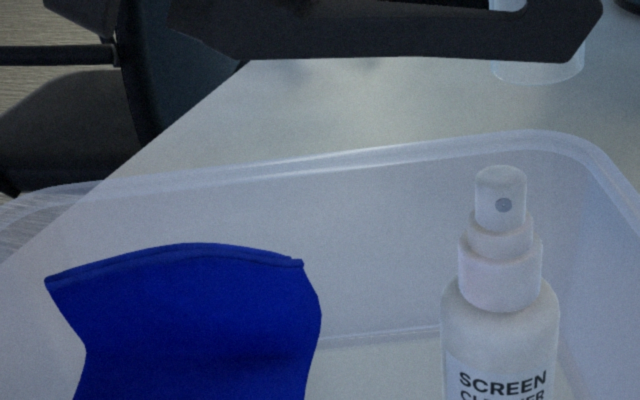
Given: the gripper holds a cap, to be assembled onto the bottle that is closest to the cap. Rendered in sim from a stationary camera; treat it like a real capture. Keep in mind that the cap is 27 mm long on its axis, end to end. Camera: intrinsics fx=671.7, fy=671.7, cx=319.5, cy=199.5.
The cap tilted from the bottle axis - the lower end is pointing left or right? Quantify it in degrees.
right, 2°

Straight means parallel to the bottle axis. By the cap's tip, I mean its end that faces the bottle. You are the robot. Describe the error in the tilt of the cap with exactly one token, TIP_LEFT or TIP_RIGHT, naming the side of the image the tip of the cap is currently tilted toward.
TIP_RIGHT

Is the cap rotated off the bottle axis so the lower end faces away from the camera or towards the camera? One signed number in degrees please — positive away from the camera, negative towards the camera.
1

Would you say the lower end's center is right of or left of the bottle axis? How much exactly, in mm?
right, 8 mm
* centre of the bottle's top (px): [501, 175]
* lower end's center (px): [536, 67]
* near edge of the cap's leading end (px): [536, 86]
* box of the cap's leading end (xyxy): [491, 50, 583, 86]
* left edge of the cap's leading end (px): [491, 70]
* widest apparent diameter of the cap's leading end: 93 px
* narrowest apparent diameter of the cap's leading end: 36 px
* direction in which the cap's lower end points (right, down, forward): [0.17, 0.83, 0.53]
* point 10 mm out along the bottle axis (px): [501, 143]

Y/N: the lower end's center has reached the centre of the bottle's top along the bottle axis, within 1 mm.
no
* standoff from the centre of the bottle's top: 31 mm
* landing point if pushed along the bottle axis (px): [531, 175]
